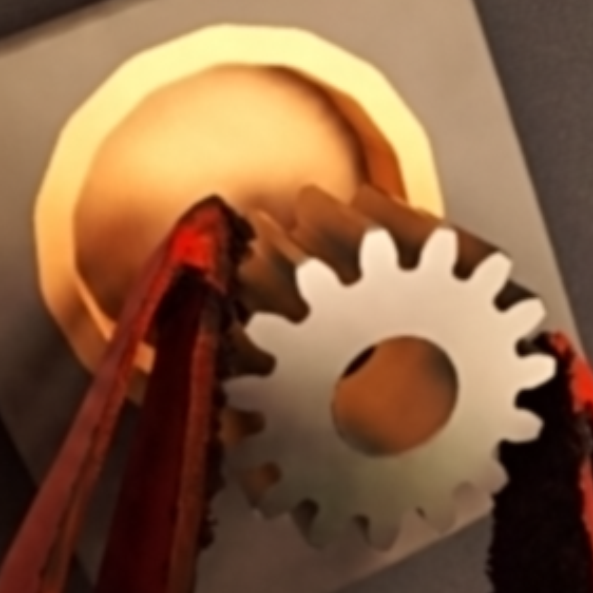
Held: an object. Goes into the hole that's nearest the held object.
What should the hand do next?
Shift the object 11 mm left and 14 mm toward the top of the picture. Then push it straight in.
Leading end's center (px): [328, 330]
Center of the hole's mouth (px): [247, 235]
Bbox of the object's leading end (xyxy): [177, 183, 468, 466]
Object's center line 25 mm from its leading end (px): [396, 398]
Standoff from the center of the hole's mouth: 2 mm
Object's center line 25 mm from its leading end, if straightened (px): [395, 396]
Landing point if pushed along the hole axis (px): [323, 325]
